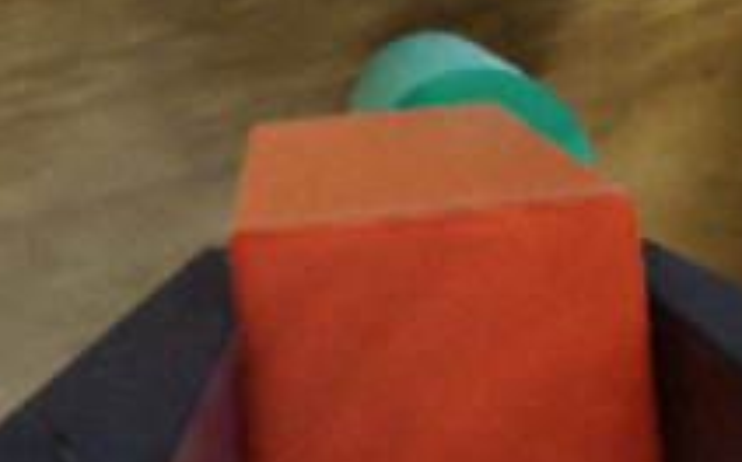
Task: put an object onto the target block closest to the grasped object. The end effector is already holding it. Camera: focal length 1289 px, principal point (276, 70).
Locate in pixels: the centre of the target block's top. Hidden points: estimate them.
(479, 177)

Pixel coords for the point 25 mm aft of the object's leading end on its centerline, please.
(408, 287)

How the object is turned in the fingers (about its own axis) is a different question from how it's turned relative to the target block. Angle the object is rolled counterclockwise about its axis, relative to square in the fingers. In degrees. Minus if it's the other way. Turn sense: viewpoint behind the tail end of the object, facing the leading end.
+6

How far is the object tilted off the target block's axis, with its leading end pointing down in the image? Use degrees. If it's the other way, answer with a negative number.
0

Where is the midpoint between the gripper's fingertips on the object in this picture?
(411, 302)

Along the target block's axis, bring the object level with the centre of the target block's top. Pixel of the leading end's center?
(380, 213)

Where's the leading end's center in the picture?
(388, 234)

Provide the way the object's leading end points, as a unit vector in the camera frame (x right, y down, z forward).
[0.01, -0.08, 1.00]

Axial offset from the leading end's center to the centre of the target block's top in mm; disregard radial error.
Hard to tell when looking along the axis: probably 5 to 22 mm. A look from the side would help.

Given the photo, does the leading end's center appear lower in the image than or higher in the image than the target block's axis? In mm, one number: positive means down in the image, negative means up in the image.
+4.5

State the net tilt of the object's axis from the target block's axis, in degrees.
1
